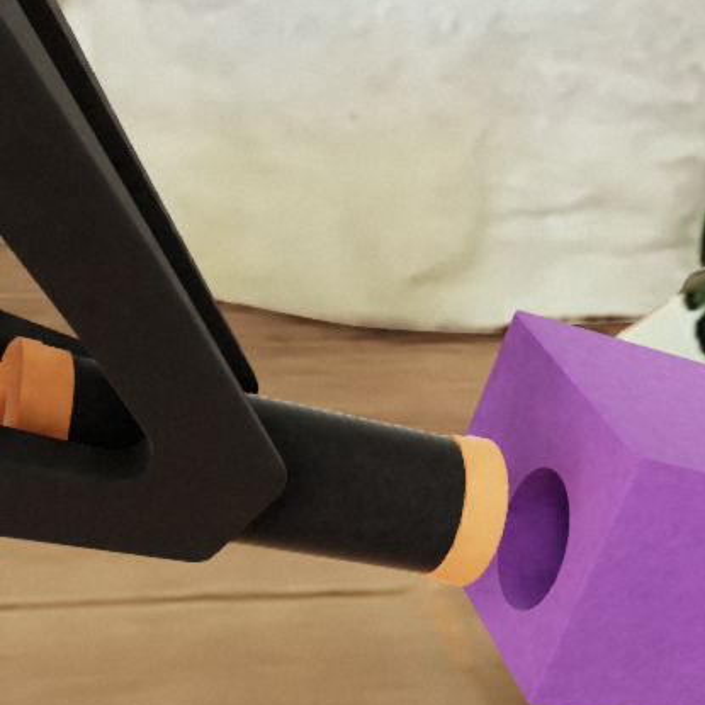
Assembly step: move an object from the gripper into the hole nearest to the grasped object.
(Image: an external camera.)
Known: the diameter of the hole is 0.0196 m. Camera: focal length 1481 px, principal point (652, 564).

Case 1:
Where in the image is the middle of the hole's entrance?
(532, 538)
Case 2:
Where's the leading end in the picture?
(475, 512)
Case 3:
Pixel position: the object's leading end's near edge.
(507, 519)
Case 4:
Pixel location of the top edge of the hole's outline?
(546, 467)
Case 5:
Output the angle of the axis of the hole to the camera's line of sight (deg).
62
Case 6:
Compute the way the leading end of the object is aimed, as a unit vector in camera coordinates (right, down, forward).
[0.84, 0.15, 0.53]
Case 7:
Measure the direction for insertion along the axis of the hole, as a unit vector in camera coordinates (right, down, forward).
[0.83, 0.16, 0.53]
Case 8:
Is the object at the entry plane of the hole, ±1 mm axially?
no
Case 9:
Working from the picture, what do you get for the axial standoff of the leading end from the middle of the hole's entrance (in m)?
0.0117
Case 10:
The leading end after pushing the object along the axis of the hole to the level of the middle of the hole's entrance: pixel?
(554, 528)
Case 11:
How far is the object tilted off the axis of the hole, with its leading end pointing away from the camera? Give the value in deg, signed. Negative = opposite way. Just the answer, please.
-1
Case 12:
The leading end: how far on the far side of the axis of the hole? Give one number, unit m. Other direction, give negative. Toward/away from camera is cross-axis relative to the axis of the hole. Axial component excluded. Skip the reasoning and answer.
-0.0057
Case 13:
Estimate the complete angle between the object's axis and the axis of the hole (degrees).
1
